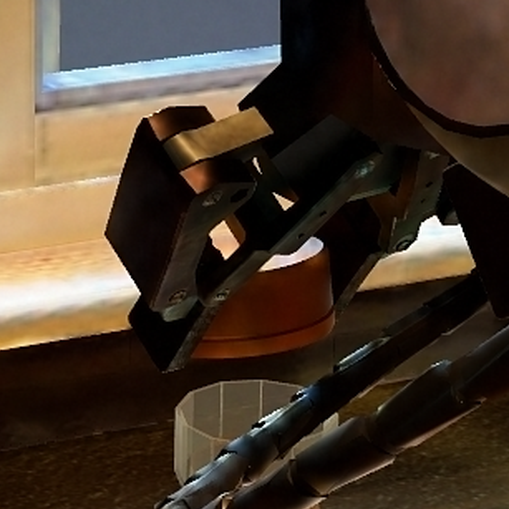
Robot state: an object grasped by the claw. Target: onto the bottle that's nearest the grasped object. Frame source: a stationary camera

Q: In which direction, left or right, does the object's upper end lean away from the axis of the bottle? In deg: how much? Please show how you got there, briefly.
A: Leading end at [243, 333]
10 mm back along its center line: [240, 299]
If it were straight, that would be at [244, 301]
The difference has a component of 3.7 px left
At about 3.48 px/mm, that's 3.7 / 3.48 = 1.1 mm
Its upper end leans asin(1.1 / 10) = 6° that way, so its leading end points right
Answer: left, 6 degrees
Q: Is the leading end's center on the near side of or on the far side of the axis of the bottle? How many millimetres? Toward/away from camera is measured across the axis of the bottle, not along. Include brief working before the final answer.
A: Leading end at [243, 333], bottle at [257, 411]
Gap along the axis ≈ 27.9 mm
Pushed straight on, it lands at [240, 421]
Its miss has a component of 9.8 px to the near side
Scale that way ≈ 1.4 px/mm
Offset = 9.8 / 1.4 = 7.0 mm
Answer: near side, 7.0 mm
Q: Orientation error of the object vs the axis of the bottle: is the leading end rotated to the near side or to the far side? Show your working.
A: If it were straight, the object would be seen about 67° from end-on
It's seen about 75° from end-on
Its upper end leans 75 - 67 = 8° to the far side, so its leading end points to the near side
Answer: near side
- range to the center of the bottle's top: 89.7 cm
